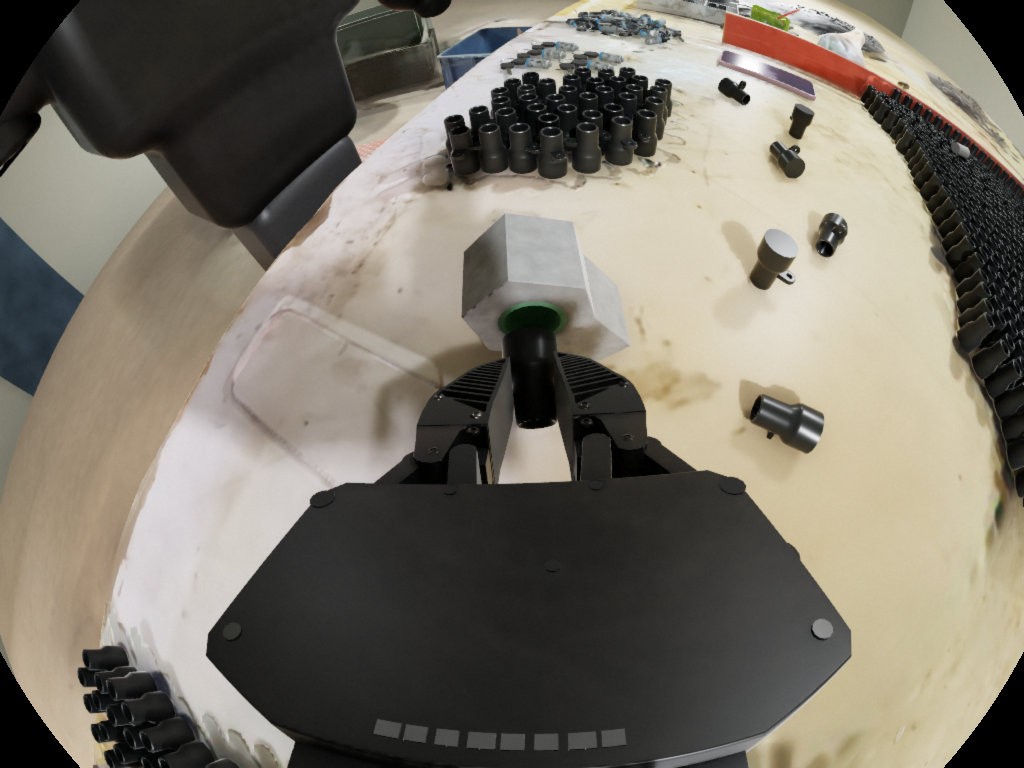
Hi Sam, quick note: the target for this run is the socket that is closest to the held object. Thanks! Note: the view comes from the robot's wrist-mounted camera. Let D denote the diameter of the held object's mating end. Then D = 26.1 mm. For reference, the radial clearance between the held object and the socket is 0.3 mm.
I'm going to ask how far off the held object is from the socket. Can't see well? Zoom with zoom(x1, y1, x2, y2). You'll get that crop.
zoom(410, 290, 580, 460)
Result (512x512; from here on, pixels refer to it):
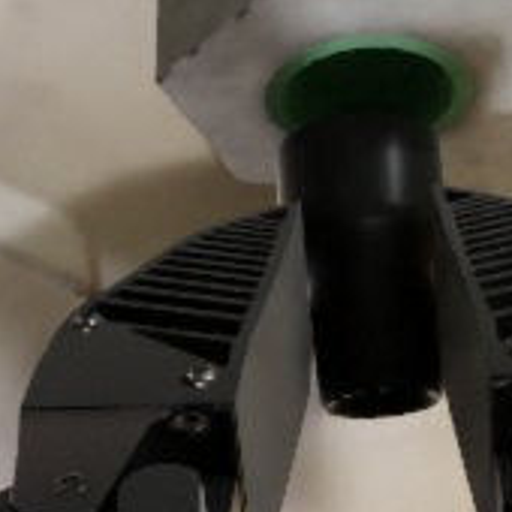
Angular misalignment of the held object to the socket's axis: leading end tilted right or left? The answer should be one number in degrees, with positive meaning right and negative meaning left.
-1.5
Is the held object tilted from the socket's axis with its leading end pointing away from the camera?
no
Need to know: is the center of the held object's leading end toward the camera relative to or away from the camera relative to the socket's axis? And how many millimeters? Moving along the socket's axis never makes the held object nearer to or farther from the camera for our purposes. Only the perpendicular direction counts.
5.9 mm away
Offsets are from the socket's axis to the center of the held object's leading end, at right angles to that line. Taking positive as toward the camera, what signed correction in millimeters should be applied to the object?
+5.9 mm
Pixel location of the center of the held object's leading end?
(358, 151)
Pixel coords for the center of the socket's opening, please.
(368, 97)
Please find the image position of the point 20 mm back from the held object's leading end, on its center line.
(370, 269)
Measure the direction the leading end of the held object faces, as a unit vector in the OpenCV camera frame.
[-0.07, -0.94, 0.34]
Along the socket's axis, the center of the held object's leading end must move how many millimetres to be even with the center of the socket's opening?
6.3 mm
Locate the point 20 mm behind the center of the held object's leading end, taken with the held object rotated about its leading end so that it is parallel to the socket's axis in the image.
(366, 265)
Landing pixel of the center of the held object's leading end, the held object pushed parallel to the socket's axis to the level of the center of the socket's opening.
(355, 118)
